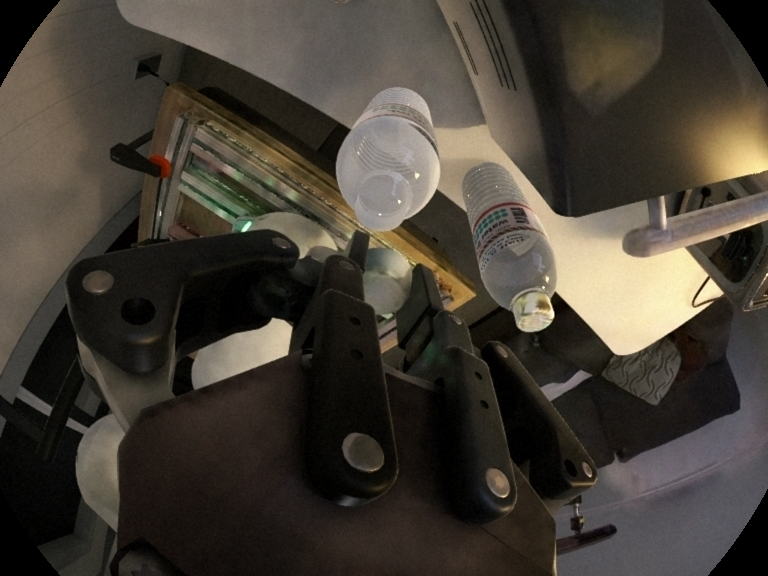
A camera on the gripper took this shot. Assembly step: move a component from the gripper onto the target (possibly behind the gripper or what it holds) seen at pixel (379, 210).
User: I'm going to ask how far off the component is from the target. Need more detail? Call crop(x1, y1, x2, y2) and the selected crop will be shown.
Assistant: crop(280, 150, 450, 320)
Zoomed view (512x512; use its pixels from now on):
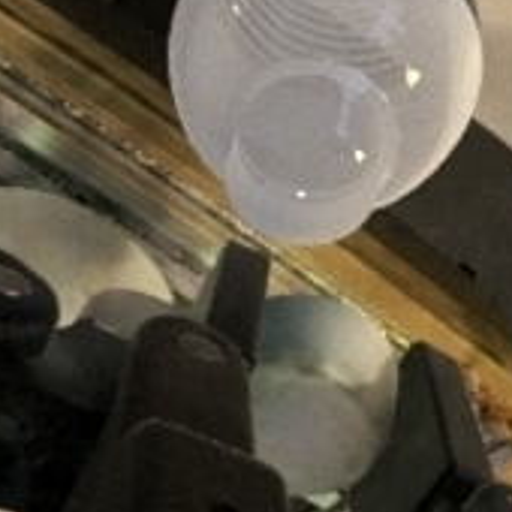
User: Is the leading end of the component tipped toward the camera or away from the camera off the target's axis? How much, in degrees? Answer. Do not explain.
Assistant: Away, 5 degrees
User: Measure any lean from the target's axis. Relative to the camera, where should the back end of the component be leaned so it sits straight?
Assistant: Away from the camera
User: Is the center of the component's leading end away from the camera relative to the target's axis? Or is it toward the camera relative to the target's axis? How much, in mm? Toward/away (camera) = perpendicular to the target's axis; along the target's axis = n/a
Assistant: Away, 17 mm
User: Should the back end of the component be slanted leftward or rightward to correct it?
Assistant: It should be slanted rightward.
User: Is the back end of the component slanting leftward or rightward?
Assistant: It slants leftward.
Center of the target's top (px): (301, 183)
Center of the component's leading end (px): (306, 370)
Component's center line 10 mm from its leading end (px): (295, 414)
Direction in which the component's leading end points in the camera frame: [0.15, -0.66, 0.74]
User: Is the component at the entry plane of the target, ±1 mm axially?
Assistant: No
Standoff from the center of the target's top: 23 mm
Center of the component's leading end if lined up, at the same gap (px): (284, 275)
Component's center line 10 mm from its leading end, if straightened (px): (300, 419)
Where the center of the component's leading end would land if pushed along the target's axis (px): (319, 273)
